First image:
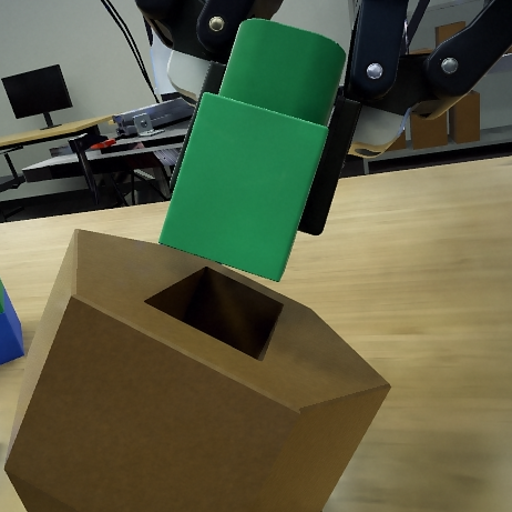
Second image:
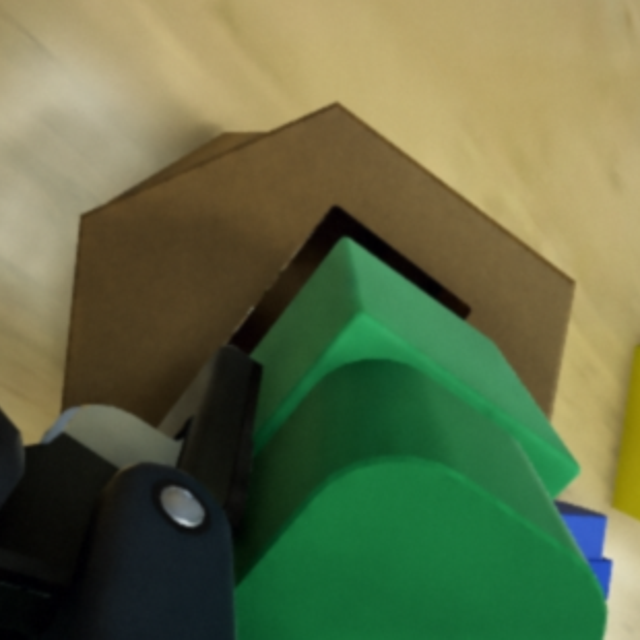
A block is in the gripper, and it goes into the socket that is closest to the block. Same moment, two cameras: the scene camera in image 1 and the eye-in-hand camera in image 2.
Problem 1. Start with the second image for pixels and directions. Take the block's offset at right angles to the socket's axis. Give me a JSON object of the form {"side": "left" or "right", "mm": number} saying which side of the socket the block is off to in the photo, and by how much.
{"side": "right", "mm": 2.9}

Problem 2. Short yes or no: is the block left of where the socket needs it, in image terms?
No

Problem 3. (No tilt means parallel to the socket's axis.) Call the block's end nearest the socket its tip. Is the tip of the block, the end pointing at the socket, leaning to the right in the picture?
No

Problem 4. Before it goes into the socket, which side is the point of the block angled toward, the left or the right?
It's angled toward the left.

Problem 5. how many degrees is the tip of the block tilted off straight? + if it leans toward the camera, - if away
+9°

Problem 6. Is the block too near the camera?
No

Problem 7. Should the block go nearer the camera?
Yes
